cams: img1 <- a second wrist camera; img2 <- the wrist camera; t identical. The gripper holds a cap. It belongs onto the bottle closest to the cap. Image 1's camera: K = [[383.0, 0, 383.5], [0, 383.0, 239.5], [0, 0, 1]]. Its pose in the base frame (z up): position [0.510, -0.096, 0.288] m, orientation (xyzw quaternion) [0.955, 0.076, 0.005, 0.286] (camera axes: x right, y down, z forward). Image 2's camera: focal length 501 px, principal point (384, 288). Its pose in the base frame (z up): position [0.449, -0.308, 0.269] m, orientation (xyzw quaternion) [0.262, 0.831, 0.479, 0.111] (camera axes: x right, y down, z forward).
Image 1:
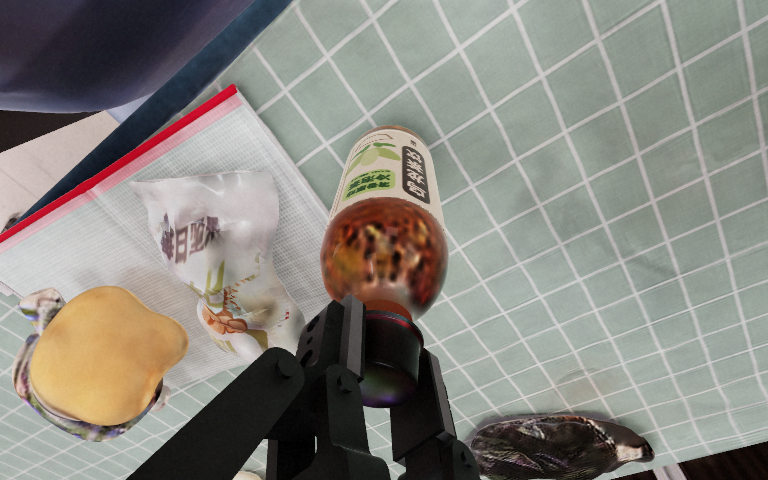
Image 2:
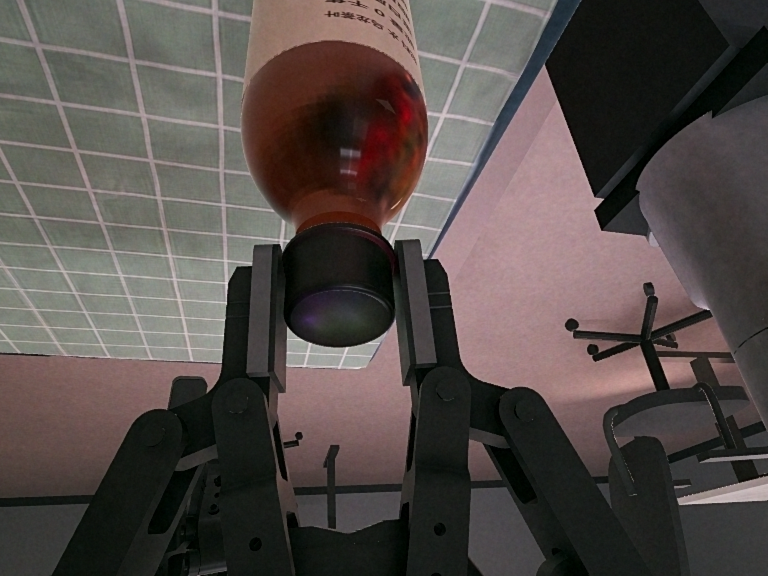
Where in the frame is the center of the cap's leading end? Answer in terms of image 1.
(380, 338)
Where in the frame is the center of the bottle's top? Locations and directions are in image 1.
(380, 323)
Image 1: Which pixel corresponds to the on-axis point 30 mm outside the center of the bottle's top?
(376, 387)
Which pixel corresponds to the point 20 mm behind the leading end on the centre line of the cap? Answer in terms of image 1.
(373, 385)
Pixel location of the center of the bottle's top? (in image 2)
(339, 239)
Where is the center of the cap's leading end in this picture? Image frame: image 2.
(339, 262)
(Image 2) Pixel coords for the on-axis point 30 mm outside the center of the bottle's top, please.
(341, 327)
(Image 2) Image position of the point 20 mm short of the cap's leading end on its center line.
(340, 317)
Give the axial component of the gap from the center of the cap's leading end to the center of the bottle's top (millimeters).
8.2 mm
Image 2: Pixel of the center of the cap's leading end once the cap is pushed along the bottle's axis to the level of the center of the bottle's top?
(338, 240)
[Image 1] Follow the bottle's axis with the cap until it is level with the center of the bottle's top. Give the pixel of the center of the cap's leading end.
(381, 323)
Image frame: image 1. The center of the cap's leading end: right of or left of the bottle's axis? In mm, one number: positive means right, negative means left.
0.4
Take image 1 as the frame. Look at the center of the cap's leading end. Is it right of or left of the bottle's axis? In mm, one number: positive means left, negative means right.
-0.4
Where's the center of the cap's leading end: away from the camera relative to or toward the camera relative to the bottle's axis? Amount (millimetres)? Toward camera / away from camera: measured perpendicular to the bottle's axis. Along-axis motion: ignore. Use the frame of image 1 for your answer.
Toward, 0.4 mm
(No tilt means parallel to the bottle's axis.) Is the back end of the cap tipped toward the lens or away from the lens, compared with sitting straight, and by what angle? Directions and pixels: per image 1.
Away from the lens, 6°
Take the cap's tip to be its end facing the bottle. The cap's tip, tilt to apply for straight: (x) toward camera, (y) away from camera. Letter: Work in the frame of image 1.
y
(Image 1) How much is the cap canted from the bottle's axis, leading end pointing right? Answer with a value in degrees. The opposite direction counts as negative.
4
